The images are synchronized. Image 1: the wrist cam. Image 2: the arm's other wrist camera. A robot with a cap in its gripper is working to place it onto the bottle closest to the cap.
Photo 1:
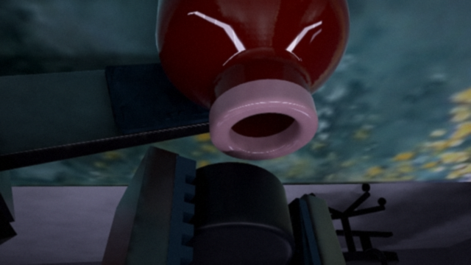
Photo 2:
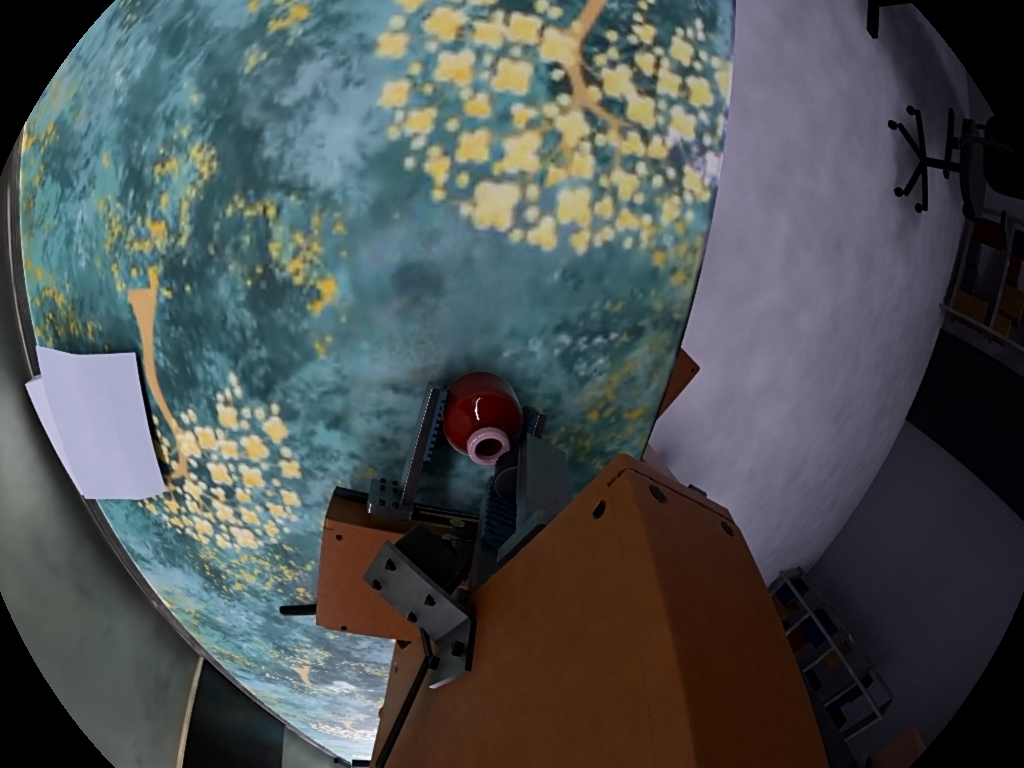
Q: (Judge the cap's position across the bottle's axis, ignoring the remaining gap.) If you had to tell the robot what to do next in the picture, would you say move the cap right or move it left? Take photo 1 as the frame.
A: I'd say move it right.
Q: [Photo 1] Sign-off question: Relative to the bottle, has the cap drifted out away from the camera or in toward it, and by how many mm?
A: Out away from the camera, 14.1 mm
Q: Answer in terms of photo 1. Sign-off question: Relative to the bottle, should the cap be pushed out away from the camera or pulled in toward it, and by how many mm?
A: In toward the camera, 14.1 mm
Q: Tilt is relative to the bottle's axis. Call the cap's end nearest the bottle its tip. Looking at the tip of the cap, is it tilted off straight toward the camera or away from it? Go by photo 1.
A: Away
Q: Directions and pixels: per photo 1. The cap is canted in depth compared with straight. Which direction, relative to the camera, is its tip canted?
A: Away from the camera
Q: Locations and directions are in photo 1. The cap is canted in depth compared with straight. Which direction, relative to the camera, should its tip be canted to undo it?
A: Toward the camera
